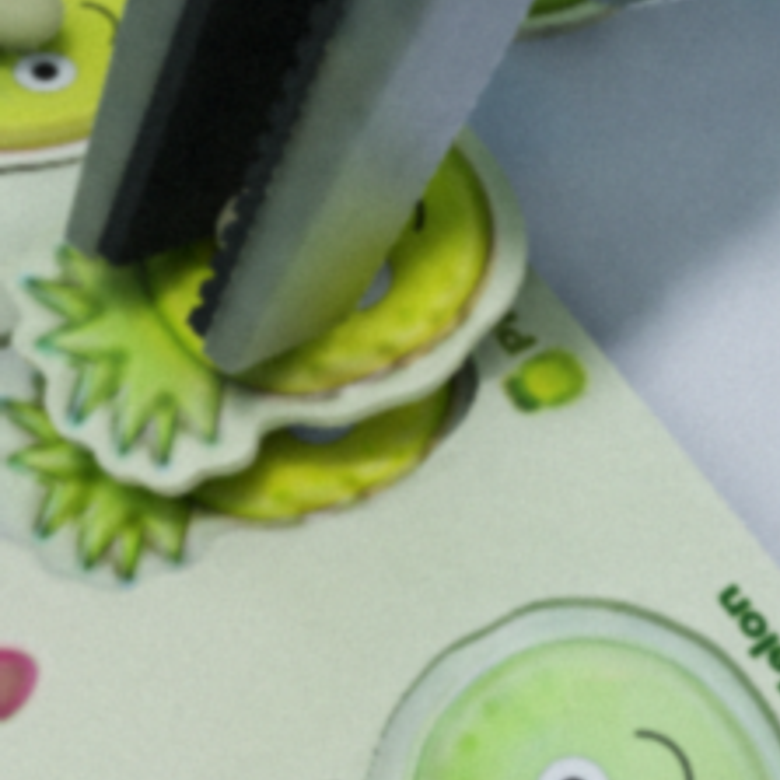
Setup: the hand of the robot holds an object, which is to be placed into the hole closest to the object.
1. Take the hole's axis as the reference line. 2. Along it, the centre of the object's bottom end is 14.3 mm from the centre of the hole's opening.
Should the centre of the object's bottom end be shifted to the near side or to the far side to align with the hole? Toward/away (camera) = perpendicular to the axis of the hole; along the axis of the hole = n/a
Near side
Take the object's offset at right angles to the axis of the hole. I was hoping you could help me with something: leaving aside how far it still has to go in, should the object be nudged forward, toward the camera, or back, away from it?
forward
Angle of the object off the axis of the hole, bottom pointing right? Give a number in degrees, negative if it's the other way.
9
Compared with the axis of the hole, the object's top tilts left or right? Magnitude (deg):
9° left
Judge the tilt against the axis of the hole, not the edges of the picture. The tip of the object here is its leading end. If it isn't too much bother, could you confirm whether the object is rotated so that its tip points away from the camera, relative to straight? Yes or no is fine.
Yes
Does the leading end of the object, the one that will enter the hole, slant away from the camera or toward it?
away
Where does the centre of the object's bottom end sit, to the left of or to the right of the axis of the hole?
Right
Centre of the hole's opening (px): (230, 380)
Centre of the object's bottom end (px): (280, 276)
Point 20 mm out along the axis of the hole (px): (226, 291)
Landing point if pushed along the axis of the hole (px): (280, 338)
